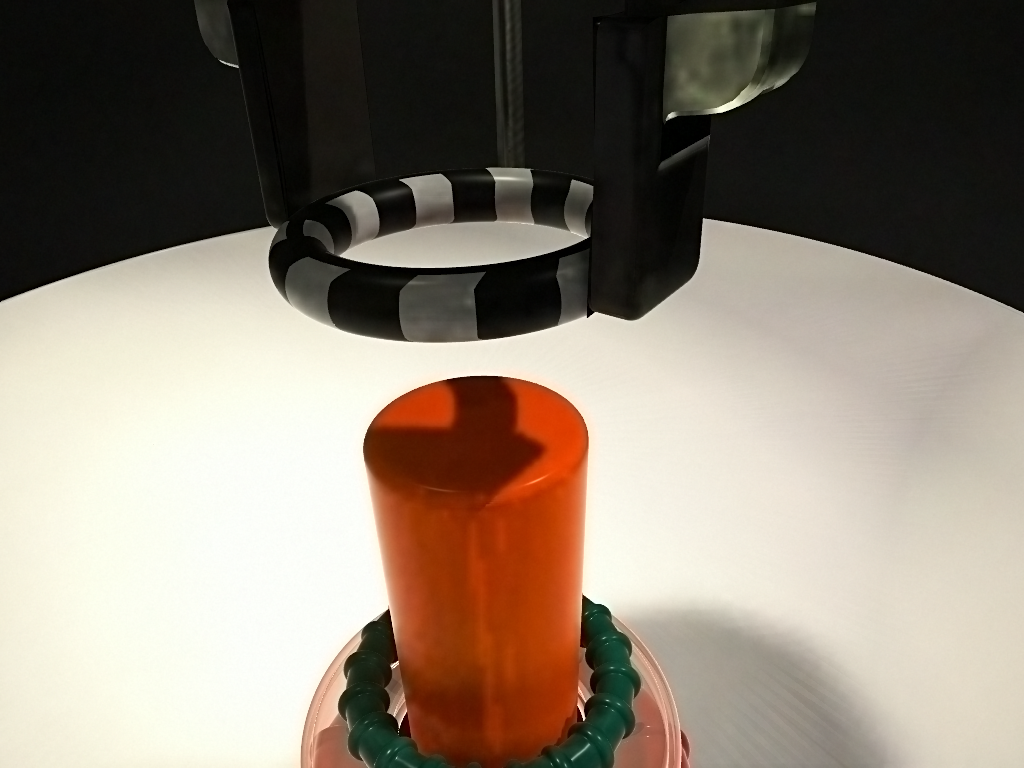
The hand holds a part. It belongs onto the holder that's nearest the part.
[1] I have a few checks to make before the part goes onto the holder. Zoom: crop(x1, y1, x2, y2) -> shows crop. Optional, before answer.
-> crop(230, 170, 800, 740)
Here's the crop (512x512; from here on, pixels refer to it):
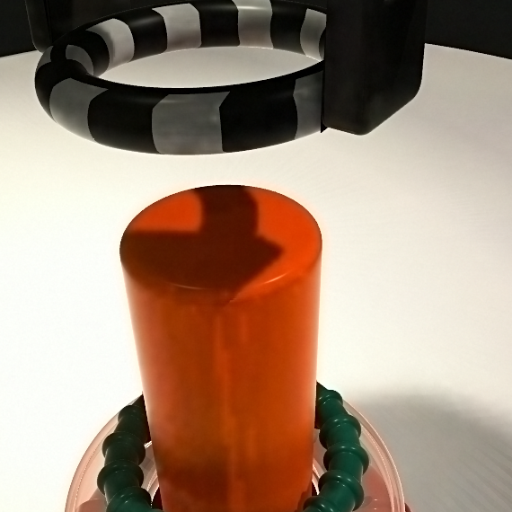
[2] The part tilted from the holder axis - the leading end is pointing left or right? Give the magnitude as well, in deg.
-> right, 1 degree
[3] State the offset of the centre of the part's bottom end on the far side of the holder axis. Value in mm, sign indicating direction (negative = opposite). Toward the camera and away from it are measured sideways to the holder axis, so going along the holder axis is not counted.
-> +2.2
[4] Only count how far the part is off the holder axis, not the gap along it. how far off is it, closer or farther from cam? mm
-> farther, 2.2 mm
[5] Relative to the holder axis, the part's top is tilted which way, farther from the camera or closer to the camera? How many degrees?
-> 0 degrees
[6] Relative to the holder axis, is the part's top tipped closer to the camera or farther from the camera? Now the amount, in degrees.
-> 0 degrees
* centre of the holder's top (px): (220, 227)
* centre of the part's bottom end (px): (210, 90)
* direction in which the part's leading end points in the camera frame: [0.04, 0.87, 0.49]
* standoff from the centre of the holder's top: 28.2 mm
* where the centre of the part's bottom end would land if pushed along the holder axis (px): (219, 221)
